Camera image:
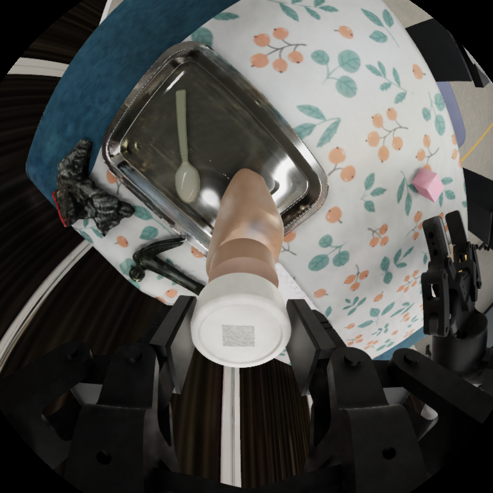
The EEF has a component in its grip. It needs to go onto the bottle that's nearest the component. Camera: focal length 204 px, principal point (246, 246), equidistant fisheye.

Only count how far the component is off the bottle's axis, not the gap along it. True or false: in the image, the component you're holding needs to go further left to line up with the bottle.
False
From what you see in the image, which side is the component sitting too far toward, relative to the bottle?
The left
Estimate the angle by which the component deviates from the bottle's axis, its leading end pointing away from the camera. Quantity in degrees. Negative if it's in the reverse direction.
13
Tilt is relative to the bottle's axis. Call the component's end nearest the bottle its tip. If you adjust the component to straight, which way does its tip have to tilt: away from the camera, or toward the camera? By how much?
Toward the camera, 13 degrees
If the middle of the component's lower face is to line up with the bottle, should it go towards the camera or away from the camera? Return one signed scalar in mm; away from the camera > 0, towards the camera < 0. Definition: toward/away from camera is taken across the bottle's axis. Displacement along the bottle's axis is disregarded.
-1.5
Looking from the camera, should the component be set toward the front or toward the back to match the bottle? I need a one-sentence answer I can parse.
It should be set toward the front.
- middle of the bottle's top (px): (243, 286)
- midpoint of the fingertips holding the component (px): (241, 323)
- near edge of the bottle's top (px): (243, 256)
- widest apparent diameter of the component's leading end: 88 px
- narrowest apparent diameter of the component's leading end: 70 px
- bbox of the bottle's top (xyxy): [208, 257, 278, 309]
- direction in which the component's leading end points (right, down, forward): [-0.03, -0.32, 0.95]
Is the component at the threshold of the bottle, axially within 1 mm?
no
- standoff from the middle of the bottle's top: 15.9 mm
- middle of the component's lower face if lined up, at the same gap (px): (244, 309)
